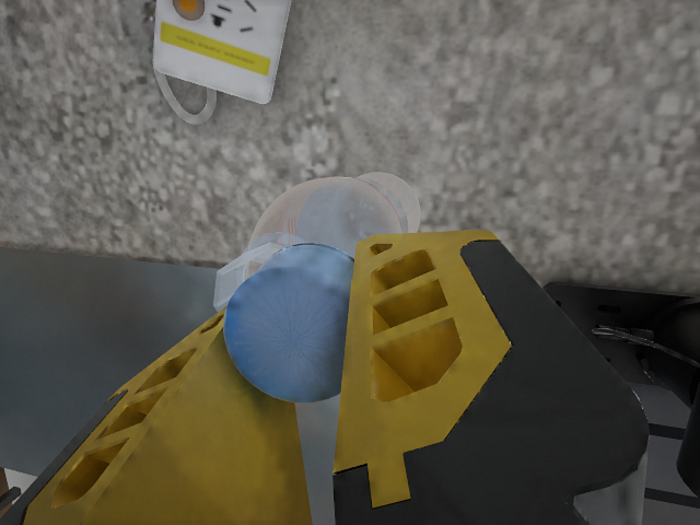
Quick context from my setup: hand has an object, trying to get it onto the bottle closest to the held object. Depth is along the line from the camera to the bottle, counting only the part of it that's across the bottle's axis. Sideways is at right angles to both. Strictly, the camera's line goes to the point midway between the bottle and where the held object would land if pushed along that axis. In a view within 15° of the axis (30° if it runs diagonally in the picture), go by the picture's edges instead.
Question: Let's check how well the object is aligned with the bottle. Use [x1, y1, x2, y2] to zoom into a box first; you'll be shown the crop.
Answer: [120, 140, 460, 480]
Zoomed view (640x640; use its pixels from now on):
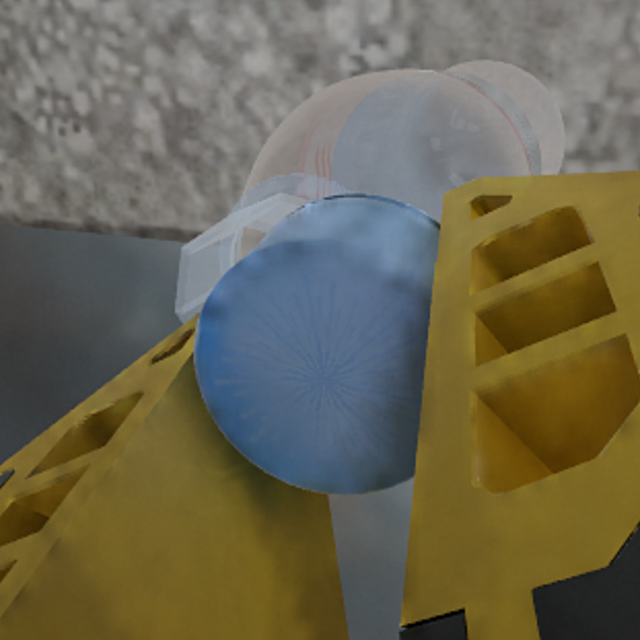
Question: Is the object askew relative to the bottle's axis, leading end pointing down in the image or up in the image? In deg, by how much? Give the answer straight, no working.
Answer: up, 5°
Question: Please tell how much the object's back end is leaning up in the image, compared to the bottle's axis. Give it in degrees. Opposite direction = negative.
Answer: -5
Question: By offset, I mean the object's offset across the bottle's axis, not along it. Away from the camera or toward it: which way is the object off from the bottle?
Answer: toward
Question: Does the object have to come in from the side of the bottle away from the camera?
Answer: No
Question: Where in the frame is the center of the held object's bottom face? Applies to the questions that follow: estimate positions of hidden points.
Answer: [366, 309]
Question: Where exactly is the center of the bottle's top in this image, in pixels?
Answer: [254, 303]
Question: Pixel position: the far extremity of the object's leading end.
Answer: [285, 375]
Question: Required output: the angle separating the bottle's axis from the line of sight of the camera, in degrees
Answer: 34°
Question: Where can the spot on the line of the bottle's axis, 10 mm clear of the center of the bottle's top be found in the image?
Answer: [218, 329]
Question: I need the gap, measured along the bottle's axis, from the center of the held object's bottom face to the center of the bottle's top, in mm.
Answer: 4.1 mm
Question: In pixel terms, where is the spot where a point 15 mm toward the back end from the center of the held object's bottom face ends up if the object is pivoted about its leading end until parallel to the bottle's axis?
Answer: [324, 354]
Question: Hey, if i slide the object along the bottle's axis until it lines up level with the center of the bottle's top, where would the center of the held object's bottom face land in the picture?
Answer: [376, 299]
